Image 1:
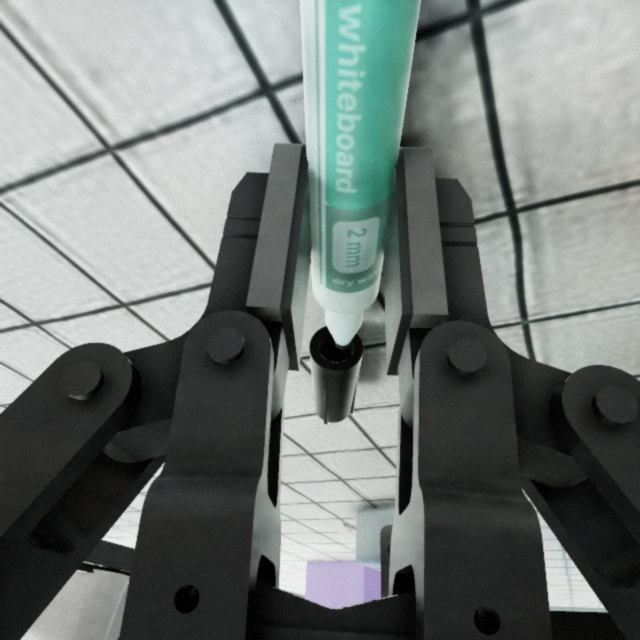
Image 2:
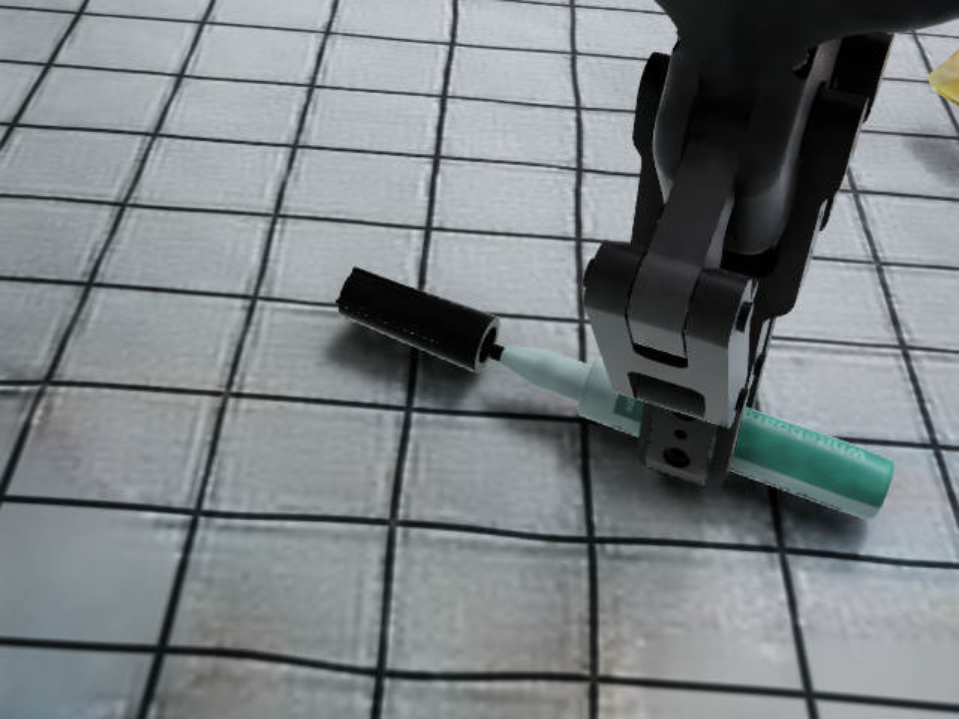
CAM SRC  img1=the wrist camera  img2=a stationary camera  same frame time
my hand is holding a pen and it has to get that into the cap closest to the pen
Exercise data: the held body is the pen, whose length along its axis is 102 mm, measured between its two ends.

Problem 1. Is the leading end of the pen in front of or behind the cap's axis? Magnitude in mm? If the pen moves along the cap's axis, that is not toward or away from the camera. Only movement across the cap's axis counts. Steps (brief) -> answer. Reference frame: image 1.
Image 1: leading end at (342, 343), cap at (336, 346)
Image 2: leading end at (492, 350), cap at (487, 344)
Let g be the gap along the axis, d the offset away from image 1's camera, and s the offset to the right in image 1
s ≈ 1.7 mm
In image 1 it looks 0.9 mm out along the axis: 0.51 g + 0.86 d - 0.01 s = 0.9
In image 2 it looks 1.7 mm out along the axis: 0.97 g + 0.18 d - 0.18 s = 1.7
Solving: g = 2.1 mm, d = -0.2 mm
So: in front, 0.2 mm
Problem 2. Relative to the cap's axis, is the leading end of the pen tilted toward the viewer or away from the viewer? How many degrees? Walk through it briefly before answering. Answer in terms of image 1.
If it were straight, the pen would be seen about 31° from end-on
It's seen about 30° from end-on
Its back end leans 31 - 30 = 1° toward the viewer, so its leading end points away from the viewer
So: away, 1 degree
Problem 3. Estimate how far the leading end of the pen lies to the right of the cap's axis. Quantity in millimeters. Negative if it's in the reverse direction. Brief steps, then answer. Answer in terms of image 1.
Leading end at (342, 343), cap at (336, 346)
Gap along the axis ≈ 2.2 mm
Pushed straight in, it lands at (342, 347)
Its miss has a component of 5.8 px to the right
Scale that way ≈ 3.43 px/mm
Offset = 5.8 / 3.43 = 1.7 mm
So: 1.7
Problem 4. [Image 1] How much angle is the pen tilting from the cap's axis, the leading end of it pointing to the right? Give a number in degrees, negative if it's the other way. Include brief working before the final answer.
Leading end at (342, 343)
50 mm back along its center line: (348, 221)
If it were straight, that would be at (352, 218)
The difference has a component of 3.2 px to the left
At about 4.89 px/mm, that's 3.2 / 4.89 = 0.7 mm
Its back end leans asin(0.7 / 50) = 1° that way, so its leading end points to the right
So: 1
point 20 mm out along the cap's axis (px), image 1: (338, 307)
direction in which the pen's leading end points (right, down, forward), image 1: [0.01, 0.54, 0.84]
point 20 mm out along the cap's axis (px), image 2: (557, 371)
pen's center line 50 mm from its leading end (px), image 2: (674, 416)
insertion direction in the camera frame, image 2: [-0.90, -0.35, 0.26]
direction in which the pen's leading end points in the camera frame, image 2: [-0.91, -0.33, 0.27]
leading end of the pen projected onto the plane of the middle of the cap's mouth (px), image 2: (484, 348)
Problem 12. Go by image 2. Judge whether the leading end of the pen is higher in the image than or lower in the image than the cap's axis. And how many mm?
lower, 1.0 mm
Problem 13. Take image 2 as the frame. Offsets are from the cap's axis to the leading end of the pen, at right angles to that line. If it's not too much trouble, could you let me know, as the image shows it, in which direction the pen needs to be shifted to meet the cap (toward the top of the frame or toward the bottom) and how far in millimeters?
Toward the top of the frame, 1.0 mm
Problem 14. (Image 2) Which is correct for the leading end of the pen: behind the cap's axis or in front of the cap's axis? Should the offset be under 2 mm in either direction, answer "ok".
ok
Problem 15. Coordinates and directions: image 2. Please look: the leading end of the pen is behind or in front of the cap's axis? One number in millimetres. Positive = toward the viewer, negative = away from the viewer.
1.4
